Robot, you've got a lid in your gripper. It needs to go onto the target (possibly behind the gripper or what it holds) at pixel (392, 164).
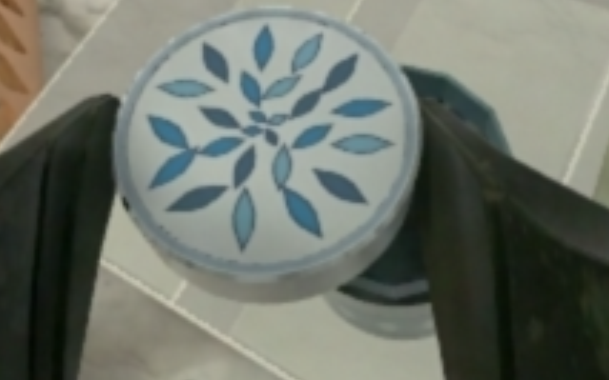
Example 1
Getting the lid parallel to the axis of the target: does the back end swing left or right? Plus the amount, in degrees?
left, 6 degrees
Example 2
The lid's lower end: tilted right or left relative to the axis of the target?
left
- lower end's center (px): [272, 159]
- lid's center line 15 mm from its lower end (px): [265, 126]
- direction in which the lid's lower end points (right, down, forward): [0.05, 0.54, 0.84]
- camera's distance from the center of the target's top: 16.2 cm
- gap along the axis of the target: 14.3 mm
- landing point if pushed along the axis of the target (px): [283, 182]
